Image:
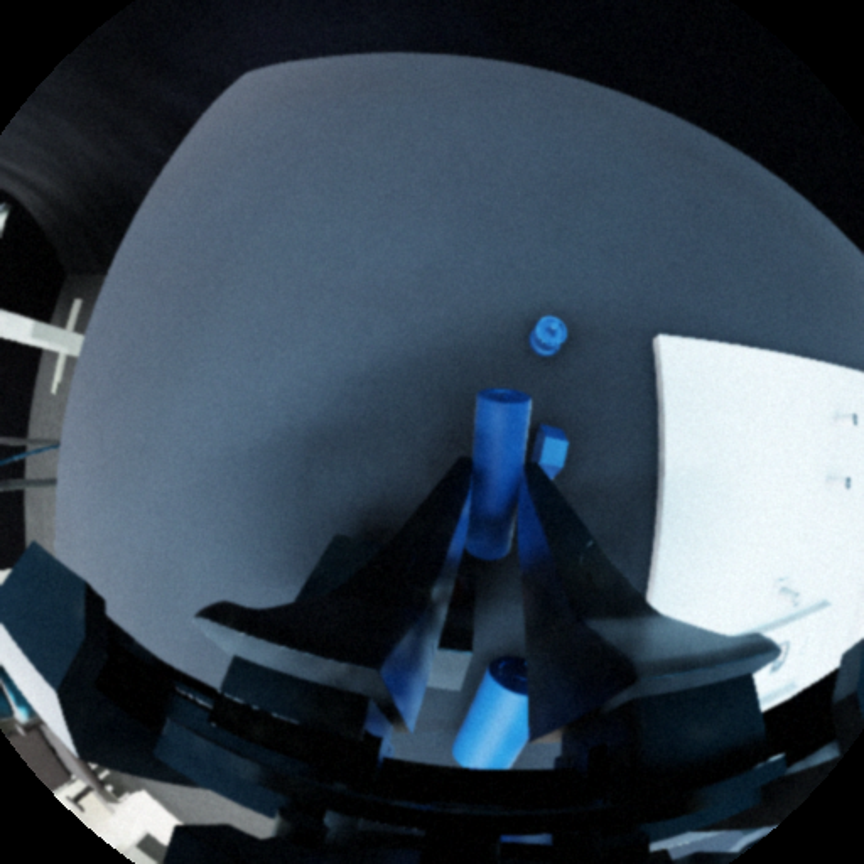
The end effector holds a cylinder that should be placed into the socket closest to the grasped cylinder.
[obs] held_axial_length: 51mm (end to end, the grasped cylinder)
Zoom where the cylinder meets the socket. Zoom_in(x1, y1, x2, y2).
zoom_in(250, 290, 610, 650)
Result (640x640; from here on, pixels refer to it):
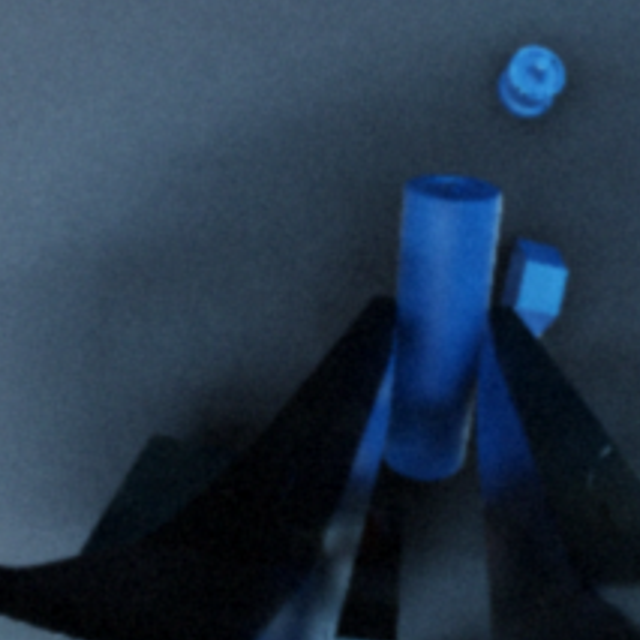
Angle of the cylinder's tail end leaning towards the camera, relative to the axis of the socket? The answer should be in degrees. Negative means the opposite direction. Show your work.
If it were straight, the cylinder would be seen about 53° from end-on
It's seen about 51° from end-on
Its tail end leans 53 - 51 = 2° towards the camera, so its leading end points away from the camera
So: 2
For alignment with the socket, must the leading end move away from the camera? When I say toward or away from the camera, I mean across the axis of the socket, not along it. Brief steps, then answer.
Leading end at [422, 458], socket at [332, 527]
Gap along the axis ≈ 24.8 mm
Pushed straight in, it lands at [400, 551]
Its miss has a component of 11.5 px towards the camera
Scale that way ≈ 3.38 px/mm
Offset = 11.5 / 3.38 = 3.4 mm
So: yes
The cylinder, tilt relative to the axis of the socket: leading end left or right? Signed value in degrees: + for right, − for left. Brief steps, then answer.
Leading end at [422, 458]
50 mm back along its center line: [452, 187]
If it were straight, that would be at [475, 187]
The difference has a component of 23.4 px left
At about 6.73 px/mm, that's 23.4 / 6.73 = 3.5 mm
Its tail end leans asin(3.5 / 50) = 4° that way, so its leading end points right
So: 4
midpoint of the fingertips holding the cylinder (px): [432, 325]
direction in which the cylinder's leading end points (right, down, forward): [-0.02, 0.93, 0.37]
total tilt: 4°
